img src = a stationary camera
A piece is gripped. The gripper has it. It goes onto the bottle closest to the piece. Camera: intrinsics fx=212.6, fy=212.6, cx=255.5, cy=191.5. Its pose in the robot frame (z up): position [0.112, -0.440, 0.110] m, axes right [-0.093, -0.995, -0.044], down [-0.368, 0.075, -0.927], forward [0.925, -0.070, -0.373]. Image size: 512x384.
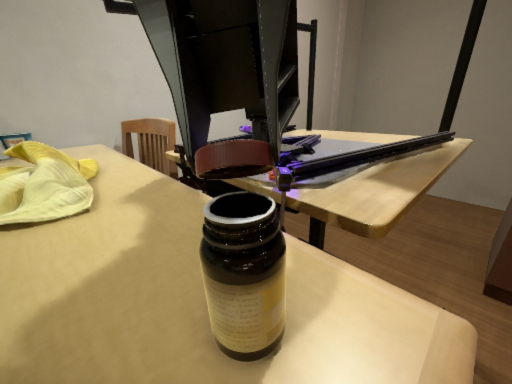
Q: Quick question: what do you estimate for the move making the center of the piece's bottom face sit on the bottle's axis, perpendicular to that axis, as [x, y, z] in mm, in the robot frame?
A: [-9.5, -0.4, 0.0]

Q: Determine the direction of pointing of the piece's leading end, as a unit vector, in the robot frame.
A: [-0.43, -0.04, -0.90]

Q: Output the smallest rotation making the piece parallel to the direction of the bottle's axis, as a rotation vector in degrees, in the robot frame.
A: [2, -26, 0]

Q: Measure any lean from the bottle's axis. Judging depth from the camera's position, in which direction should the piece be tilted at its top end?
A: Toward the camera's position

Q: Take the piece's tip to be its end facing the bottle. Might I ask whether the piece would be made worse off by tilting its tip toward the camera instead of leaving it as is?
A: Yes

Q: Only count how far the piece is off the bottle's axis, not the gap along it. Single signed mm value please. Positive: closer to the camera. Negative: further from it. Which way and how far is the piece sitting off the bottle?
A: -9.5

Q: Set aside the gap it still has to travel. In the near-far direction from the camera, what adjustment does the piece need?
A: Move it nearer the camera.

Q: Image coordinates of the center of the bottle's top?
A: [239, 204]

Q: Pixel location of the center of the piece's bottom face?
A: [236, 173]

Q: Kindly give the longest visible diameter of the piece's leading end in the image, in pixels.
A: 79 px

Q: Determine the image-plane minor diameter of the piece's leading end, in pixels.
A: 13 px

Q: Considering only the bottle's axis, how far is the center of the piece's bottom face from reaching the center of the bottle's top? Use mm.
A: 13.7 mm

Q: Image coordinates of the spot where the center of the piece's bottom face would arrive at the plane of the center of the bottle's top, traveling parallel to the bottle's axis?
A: [238, 197]
